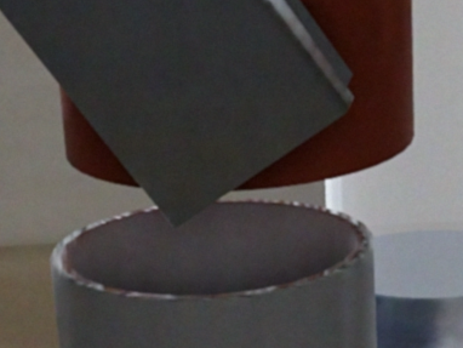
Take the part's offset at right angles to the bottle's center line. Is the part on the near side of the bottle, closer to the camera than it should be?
No

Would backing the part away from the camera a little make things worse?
Yes

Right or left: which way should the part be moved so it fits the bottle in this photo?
left
